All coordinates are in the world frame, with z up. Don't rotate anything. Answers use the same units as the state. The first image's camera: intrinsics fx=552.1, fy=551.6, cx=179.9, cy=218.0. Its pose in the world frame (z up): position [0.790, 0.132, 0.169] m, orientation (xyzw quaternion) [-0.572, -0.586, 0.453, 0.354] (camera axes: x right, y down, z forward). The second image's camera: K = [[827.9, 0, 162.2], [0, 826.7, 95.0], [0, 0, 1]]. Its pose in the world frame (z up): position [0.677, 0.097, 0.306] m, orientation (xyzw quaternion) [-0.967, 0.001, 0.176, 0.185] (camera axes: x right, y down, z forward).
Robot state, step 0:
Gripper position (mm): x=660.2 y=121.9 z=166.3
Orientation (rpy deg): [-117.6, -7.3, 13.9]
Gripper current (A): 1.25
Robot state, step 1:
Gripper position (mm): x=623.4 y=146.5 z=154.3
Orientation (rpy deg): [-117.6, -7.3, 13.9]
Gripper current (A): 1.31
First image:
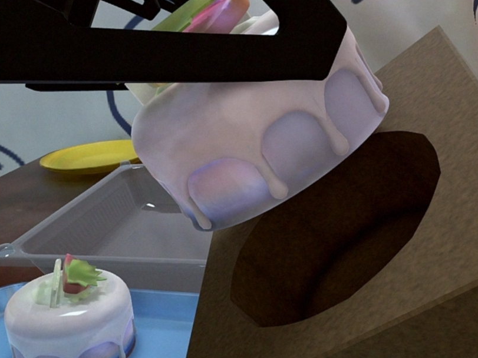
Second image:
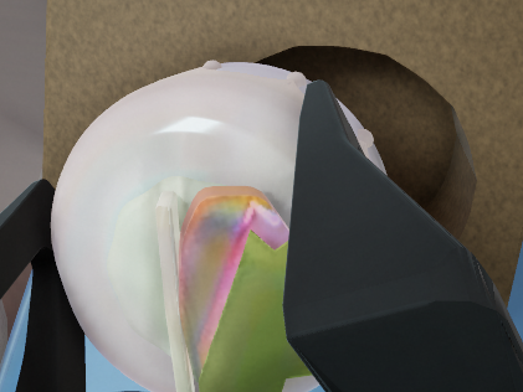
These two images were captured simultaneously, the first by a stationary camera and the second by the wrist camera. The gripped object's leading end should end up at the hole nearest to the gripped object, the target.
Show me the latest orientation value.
[-117.6, -7.3, 13.9]

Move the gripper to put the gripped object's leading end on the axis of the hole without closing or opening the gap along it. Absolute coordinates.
x=641.4 y=146.2 z=151.2

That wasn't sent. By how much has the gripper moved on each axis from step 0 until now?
x=-36.8 y=24.6 z=-12.0
